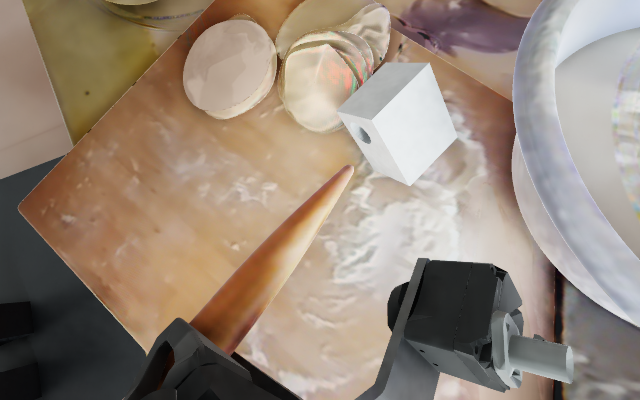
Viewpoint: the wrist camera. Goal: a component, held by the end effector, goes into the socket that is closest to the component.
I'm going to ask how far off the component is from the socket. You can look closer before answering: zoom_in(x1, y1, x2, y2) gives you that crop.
zoom_in(230, 60, 400, 230)
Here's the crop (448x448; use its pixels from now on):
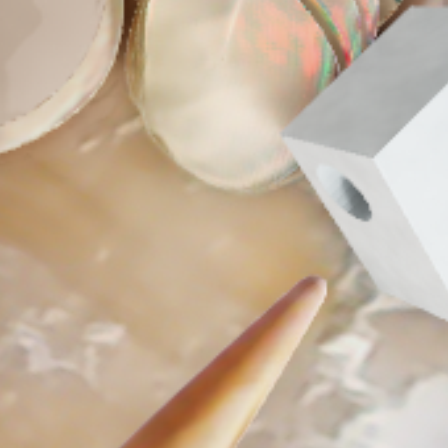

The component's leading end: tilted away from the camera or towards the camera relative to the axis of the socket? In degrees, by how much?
10° away
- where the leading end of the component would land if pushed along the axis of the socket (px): (379,220)

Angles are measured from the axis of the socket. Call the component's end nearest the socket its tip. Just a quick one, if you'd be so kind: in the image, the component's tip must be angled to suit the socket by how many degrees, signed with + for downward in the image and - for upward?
+5°

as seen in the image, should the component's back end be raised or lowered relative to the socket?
it should be raised.

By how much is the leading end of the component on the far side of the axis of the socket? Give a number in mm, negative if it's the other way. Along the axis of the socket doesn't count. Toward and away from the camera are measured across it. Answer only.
-4

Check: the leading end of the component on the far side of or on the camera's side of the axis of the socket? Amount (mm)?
4 mm to the camera's side
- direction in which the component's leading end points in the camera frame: [0.61, -0.74, 0.28]
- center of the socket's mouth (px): (344,193)
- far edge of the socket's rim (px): (336,202)
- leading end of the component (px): (320,279)
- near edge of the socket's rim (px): (352,183)
